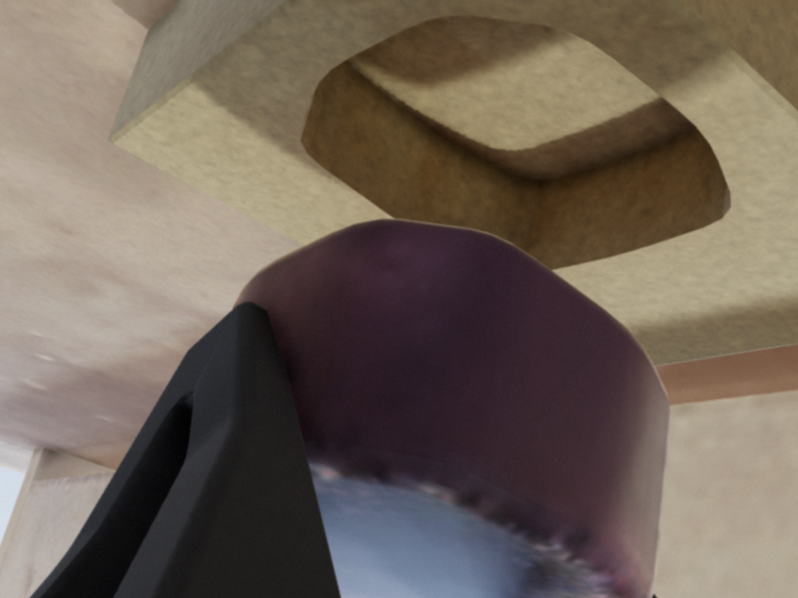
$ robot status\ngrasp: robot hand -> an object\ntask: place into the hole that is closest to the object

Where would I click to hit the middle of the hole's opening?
(506, 172)
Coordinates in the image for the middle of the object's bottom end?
(442, 358)
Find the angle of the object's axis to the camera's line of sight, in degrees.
60
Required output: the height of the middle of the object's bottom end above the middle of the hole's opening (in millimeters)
32.4
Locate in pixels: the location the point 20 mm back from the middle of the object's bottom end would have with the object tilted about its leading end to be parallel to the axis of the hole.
(415, 480)
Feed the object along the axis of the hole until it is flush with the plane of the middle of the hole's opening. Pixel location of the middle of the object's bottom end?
(483, 181)
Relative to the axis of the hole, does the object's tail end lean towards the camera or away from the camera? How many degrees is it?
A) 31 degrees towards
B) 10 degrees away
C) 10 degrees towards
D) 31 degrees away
C
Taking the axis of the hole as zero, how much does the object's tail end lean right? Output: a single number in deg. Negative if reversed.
0
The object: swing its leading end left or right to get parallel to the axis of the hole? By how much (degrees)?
0 degrees
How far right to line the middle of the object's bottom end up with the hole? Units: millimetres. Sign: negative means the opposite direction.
+3.4
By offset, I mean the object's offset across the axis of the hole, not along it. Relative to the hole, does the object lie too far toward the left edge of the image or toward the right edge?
It lies too far toward the left edge.
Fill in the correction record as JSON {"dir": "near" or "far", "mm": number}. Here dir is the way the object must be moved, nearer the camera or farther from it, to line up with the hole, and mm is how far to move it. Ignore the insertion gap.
{"dir": "near", "mm": 4.4}
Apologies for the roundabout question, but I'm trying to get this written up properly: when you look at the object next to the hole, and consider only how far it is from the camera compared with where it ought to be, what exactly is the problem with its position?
It's too far from the camera
